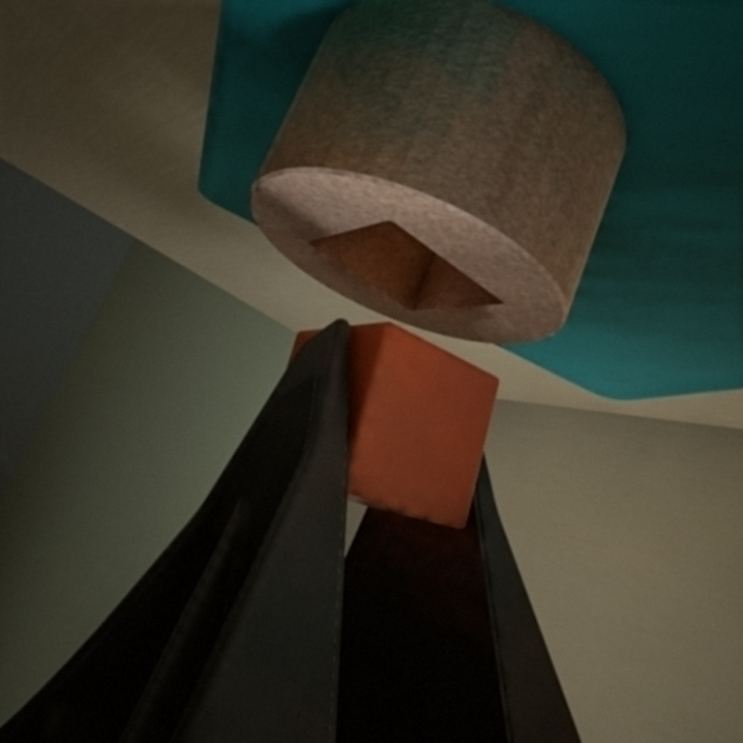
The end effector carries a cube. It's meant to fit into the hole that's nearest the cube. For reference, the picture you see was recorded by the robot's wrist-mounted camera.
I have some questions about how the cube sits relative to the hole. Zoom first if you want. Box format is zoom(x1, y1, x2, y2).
zoom(120, 180, 570, 630)
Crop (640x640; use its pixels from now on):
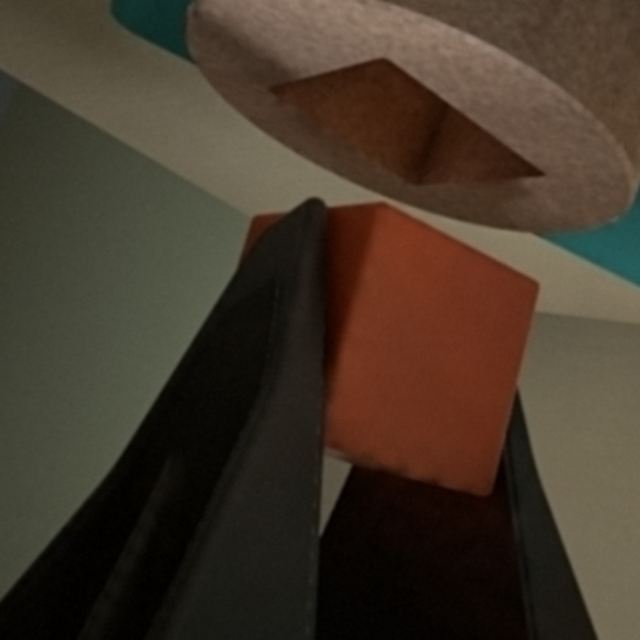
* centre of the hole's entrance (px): (401, 130)
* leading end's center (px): (394, 246)
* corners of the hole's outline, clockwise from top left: (264, 88), (385, 56), (548, 176), (413, 186)
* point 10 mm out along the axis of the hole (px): (375, 194)
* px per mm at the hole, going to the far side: 2.6
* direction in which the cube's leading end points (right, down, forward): [0.27, -0.94, 0.21]
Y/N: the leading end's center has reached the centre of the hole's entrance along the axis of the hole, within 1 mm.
no
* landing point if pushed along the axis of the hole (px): (433, 147)
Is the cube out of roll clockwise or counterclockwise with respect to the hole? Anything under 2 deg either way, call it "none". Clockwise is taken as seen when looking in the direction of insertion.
clockwise
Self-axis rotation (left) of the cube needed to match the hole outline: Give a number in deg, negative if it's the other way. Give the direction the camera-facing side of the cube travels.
3
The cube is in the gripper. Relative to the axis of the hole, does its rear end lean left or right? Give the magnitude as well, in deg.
6 deg right
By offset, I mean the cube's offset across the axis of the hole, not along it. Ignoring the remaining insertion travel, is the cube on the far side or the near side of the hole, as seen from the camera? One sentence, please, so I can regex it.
It is on the far side.
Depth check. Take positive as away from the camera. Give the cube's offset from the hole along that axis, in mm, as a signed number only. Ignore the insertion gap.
+1.3
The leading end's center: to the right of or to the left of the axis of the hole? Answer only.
right
